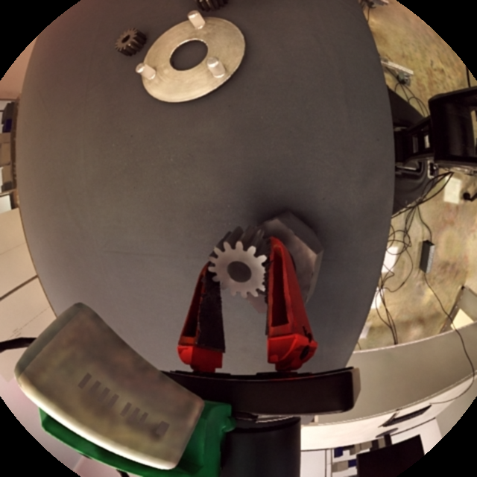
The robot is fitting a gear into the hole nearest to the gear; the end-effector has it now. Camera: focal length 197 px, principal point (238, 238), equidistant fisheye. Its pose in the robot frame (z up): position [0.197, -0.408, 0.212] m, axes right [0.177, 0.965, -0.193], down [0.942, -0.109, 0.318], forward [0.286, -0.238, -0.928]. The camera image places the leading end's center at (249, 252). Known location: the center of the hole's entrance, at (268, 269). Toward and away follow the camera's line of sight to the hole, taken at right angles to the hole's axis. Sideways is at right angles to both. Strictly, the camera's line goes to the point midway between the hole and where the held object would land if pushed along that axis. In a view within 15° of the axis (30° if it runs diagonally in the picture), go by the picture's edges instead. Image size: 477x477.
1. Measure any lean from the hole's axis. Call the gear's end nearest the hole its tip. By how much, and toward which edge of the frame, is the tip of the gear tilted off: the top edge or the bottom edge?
24° toward the top edge
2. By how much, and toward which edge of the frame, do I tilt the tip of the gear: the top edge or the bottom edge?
24° toward the bottom edge
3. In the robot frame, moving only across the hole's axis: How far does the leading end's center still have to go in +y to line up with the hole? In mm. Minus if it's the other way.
7.6
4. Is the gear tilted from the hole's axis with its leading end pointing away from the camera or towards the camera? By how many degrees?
Away, 5 deg
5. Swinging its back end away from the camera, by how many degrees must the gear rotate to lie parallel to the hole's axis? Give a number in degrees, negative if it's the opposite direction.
5
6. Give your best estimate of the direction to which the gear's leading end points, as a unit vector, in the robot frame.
[-0.09, 0.12, -0.99]
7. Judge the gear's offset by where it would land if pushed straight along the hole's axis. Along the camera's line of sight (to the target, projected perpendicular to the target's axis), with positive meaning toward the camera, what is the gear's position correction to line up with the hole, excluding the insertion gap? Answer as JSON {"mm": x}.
{"mm": 4.1}
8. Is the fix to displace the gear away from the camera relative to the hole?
No
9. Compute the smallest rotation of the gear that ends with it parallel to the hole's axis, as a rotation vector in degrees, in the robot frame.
[12, -21, -4]
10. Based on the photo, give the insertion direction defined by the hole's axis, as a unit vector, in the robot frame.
[0.29, 0.32, -0.90]
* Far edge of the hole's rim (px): (245, 276)
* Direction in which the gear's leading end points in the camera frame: [0.30, -0.41, 0.86]
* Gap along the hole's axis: 11.8 mm
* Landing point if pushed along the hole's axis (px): (256, 250)
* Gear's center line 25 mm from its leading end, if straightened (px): (229, 257)
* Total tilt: 25 deg
